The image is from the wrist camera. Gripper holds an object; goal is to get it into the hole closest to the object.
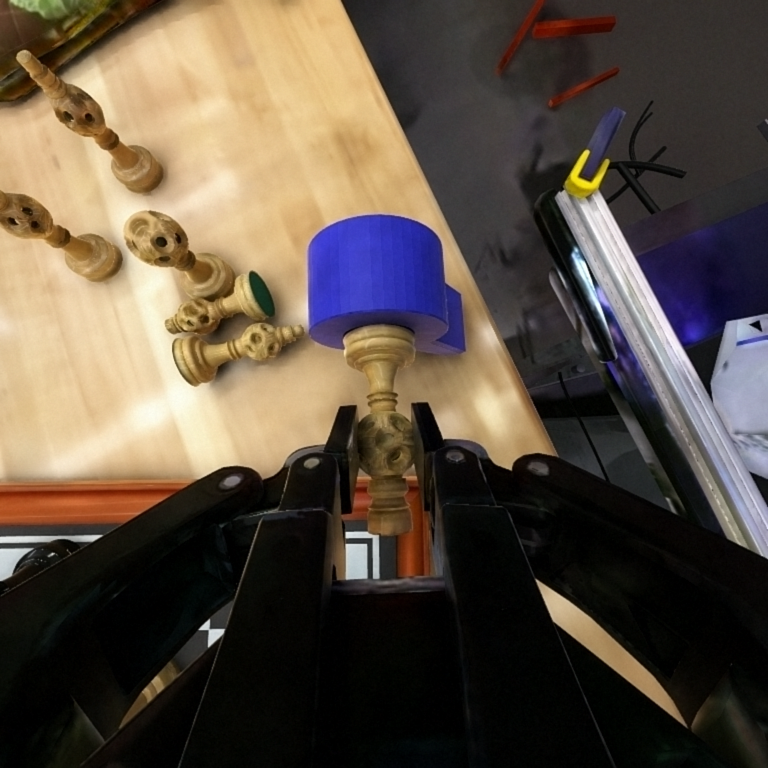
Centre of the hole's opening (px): (379, 335)
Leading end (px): (379, 341)
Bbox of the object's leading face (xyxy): [343, 324, 415, 354]
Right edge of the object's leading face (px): (415, 339)
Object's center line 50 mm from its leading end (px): (385, 459)
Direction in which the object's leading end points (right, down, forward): [-0.05, -0.96, 0.28]
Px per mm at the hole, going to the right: 2.2
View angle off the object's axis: 66 degrees
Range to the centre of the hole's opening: 13.8 cm
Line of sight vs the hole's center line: 74 degrees
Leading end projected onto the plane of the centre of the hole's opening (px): (378, 332)
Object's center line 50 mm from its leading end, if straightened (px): (384, 459)
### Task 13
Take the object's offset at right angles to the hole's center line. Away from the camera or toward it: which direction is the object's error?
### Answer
Toward the camera.
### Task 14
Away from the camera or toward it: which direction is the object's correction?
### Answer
Away from the camera.
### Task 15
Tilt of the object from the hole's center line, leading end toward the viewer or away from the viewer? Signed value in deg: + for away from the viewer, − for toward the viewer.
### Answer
9
